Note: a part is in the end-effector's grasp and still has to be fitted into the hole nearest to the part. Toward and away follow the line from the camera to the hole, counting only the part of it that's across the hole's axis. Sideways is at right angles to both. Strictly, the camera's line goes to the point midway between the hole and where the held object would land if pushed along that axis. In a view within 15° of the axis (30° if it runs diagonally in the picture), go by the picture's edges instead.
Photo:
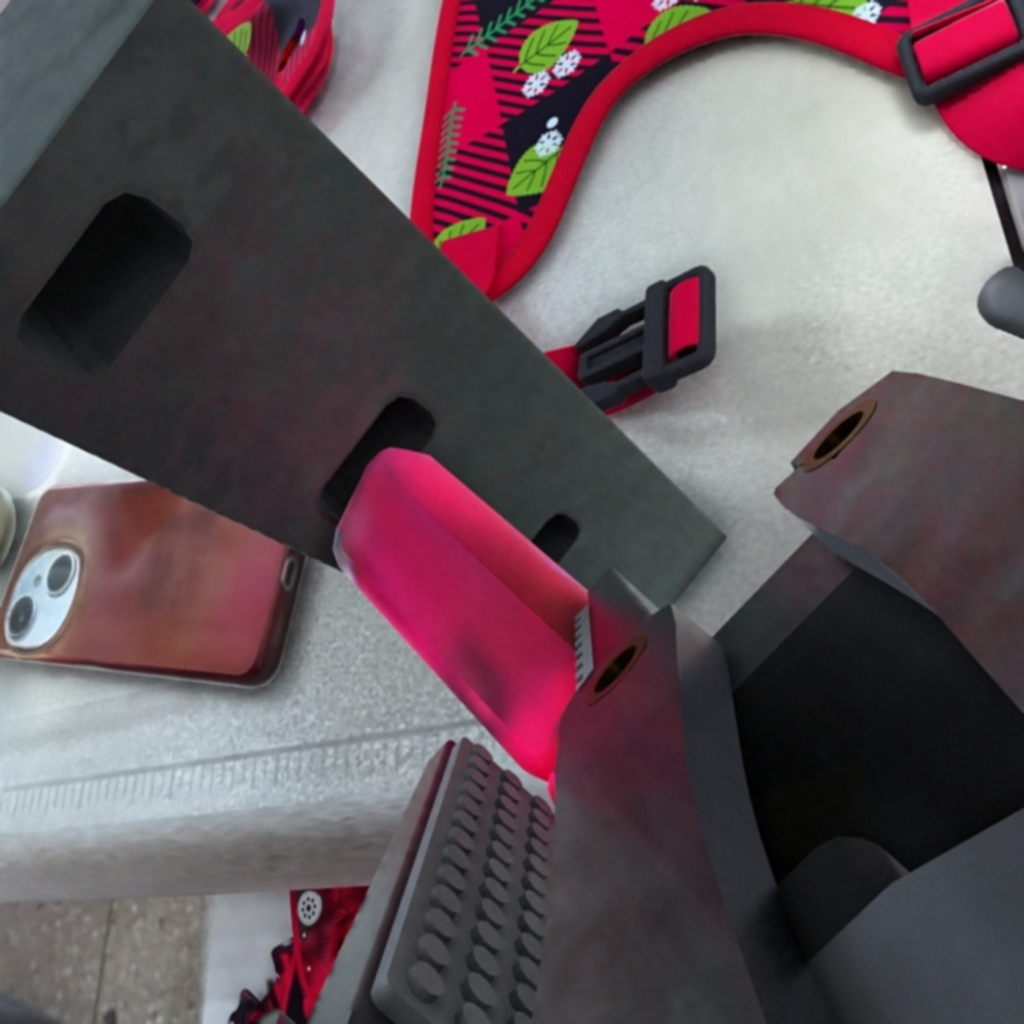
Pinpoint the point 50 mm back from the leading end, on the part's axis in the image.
[554, 676]

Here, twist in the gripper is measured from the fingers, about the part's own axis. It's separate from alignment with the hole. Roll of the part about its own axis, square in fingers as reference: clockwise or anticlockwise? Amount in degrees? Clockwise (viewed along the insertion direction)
Anticlockwise, 14°

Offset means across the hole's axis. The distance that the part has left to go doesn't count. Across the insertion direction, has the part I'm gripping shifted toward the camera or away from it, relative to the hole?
It has shifted toward the camera.

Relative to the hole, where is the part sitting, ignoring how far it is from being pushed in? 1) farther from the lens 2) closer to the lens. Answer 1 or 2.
2

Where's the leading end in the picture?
[370, 497]

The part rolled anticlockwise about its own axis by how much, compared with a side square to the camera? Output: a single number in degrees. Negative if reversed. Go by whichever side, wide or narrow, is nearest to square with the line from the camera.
26

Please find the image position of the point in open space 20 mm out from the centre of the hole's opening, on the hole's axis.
[441, 519]

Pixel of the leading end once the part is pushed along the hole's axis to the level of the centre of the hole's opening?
[355, 482]

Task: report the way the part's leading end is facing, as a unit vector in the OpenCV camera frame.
[-0.60, -0.51, 0.61]

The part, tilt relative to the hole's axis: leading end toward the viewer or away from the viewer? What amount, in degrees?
Toward, 1°

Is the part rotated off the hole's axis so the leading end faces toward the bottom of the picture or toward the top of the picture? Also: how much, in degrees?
0°

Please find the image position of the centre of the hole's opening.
[378, 462]

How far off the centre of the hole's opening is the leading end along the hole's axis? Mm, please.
5.5 mm

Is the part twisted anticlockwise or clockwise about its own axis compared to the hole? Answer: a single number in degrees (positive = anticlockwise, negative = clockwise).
16
